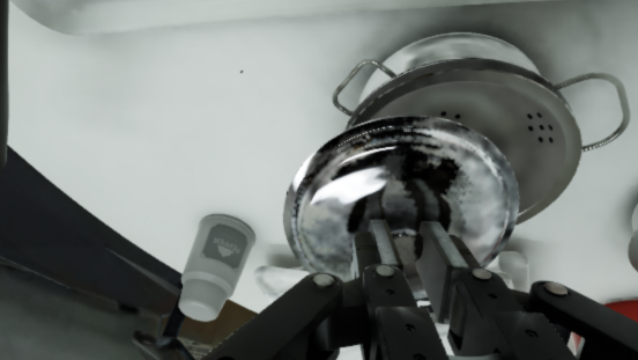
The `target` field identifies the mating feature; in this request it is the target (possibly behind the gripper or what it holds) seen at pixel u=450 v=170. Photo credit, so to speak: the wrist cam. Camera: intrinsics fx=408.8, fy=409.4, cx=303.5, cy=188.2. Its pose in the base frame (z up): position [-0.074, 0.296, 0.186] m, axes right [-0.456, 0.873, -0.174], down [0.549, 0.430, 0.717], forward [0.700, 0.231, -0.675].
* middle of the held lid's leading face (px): [397, 221]
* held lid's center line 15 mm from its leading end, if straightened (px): [396, 249]
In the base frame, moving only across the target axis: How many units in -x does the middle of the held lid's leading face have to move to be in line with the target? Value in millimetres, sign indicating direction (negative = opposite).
17.4
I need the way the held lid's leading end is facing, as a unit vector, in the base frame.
[0.26, 0.00, -0.97]
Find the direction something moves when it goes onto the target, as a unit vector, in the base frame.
[0.00, 0.00, -1.00]
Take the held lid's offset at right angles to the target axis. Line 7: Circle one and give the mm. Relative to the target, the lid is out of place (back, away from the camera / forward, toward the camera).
Back, away from the camera, 3.1 mm
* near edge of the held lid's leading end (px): [383, 116]
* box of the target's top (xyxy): [338, 68, 581, 238]
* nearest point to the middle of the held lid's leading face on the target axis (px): [455, 215]
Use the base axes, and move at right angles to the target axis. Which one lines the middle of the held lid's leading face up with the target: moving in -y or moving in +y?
+y
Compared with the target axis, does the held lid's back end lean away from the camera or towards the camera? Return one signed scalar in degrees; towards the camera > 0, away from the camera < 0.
12
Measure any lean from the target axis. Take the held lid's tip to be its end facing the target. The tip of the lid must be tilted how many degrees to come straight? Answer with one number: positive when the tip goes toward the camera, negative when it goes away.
+12°
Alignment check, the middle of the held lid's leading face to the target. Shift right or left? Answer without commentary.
right
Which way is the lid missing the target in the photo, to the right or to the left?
It's missing it to the left.
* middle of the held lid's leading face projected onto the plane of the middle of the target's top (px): [398, 177]
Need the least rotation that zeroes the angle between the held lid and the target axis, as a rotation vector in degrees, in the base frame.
[0, 15, 0]
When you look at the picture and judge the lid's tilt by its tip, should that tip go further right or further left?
The tip should go further right.
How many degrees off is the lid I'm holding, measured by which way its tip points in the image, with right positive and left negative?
-10°
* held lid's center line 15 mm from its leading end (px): [402, 244]
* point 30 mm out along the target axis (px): [455, 222]
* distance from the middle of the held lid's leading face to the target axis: 23.3 mm
